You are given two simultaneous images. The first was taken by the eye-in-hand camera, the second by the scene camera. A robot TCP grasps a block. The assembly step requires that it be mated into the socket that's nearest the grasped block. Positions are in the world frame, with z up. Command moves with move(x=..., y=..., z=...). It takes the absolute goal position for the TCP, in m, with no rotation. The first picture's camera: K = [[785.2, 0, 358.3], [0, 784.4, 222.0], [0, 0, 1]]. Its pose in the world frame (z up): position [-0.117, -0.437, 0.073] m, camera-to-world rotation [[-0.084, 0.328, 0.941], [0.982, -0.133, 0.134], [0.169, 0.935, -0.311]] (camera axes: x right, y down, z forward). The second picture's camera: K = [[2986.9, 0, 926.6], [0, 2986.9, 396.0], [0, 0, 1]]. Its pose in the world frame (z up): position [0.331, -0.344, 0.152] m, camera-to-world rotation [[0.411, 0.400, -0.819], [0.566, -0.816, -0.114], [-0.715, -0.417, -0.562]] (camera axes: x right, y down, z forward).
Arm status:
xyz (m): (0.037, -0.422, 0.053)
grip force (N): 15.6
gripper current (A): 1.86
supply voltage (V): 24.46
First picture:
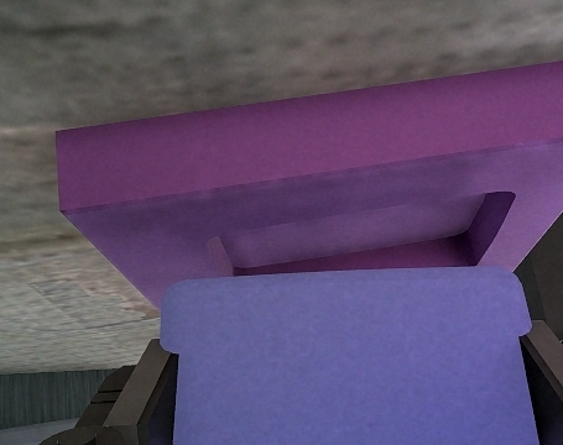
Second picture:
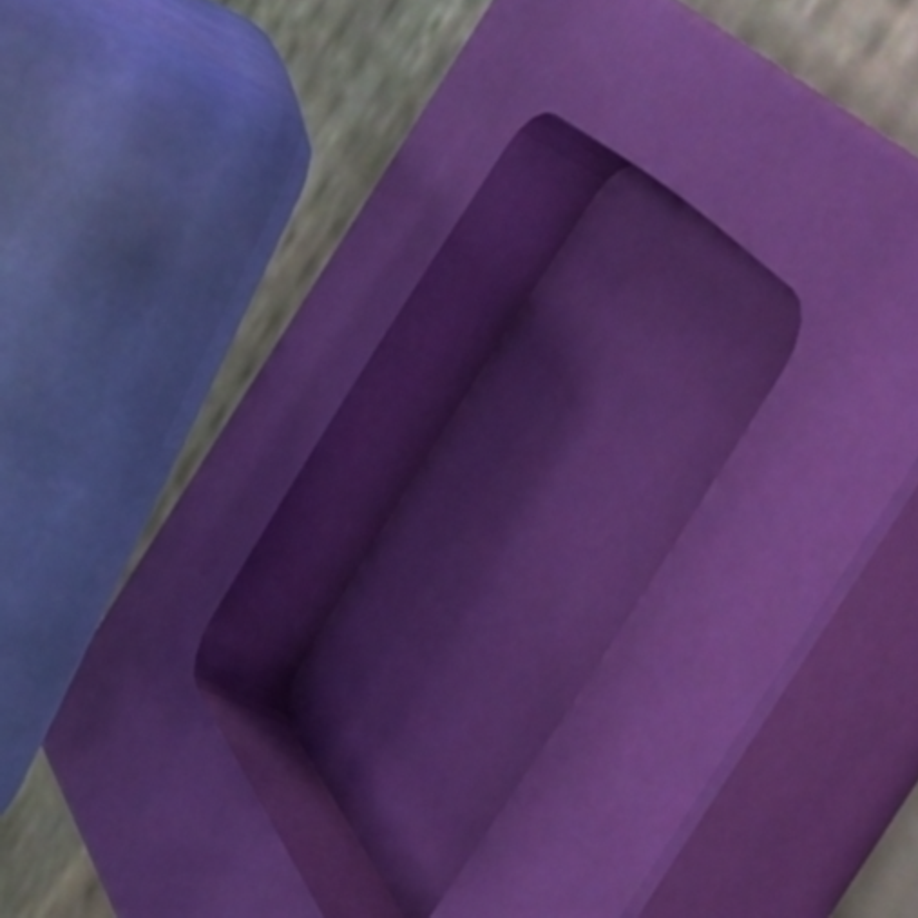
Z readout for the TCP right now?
0.053

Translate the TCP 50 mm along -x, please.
move(x=-0.013, y=-0.422, z=0.053)

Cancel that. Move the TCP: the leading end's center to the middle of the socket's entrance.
move(x=0.056, y=-0.412, z=0.029)
